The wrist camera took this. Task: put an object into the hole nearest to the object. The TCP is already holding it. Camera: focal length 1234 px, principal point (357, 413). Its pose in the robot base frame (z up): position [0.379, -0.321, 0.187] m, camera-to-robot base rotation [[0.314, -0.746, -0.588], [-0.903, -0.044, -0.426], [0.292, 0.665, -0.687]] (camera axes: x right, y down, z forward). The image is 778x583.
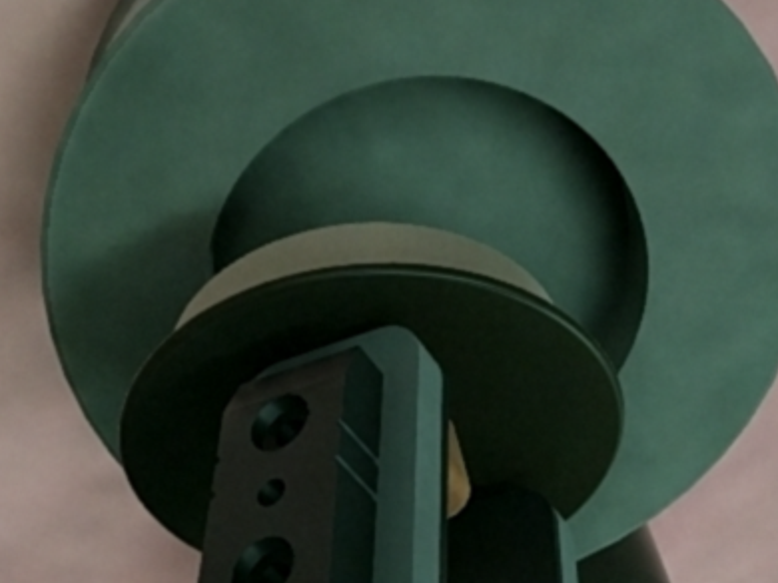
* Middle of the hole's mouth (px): (427, 296)
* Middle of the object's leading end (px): (367, 369)
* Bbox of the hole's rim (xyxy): [205, 75, 647, 480]
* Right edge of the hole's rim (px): (648, 271)
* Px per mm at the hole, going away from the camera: 6.6
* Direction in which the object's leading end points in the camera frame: [-0.05, -0.77, 0.64]
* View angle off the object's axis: 48°
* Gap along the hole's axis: 17.3 mm
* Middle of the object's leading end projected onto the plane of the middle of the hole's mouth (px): (363, 309)
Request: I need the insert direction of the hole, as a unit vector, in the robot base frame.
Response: [-0.13, -0.32, -0.94]
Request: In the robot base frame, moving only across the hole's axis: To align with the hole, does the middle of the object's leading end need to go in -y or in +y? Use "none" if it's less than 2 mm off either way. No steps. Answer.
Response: -y
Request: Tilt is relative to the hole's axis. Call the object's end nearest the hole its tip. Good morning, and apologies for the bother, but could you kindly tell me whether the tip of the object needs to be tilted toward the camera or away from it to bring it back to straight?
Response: Away
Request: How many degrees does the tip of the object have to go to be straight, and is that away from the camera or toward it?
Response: 19°, away from the camera
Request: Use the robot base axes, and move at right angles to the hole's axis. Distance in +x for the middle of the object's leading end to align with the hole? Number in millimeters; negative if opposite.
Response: 4.5
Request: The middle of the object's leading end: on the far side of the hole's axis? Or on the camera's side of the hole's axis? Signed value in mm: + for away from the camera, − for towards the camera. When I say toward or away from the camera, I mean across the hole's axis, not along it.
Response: 0.9
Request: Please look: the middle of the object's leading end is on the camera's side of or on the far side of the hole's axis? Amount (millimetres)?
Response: Far side, 0.9 mm
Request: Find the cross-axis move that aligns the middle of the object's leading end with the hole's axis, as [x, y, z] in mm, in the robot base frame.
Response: [4.5, -7.5, 2.0]
